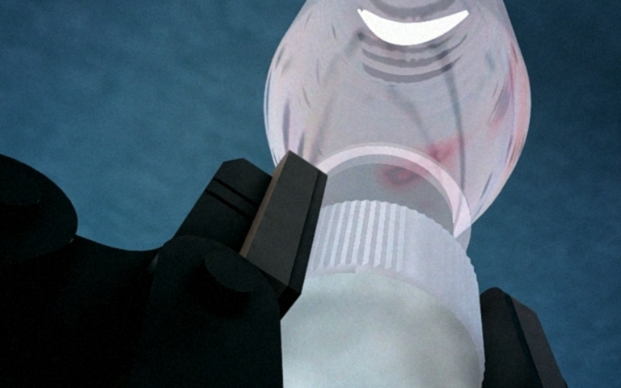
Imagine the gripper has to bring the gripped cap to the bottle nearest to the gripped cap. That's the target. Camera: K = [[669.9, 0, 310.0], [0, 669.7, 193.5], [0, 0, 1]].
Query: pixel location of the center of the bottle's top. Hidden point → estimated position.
(378, 228)
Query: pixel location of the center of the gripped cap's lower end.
(369, 292)
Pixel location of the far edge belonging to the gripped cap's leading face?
(358, 372)
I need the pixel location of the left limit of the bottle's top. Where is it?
(289, 216)
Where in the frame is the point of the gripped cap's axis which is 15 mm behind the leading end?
(360, 358)
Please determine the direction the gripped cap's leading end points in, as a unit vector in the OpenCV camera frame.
[0.15, -0.46, 0.87]
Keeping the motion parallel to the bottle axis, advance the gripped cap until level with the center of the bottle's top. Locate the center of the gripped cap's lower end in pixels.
(377, 228)
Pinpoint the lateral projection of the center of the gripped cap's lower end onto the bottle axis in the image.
(370, 292)
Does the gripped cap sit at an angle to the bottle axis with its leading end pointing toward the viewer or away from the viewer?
Away
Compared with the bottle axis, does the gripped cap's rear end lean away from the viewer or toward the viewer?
Toward
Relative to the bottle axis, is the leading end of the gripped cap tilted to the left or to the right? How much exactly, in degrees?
0 degrees
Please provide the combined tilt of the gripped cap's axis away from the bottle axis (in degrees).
3 degrees
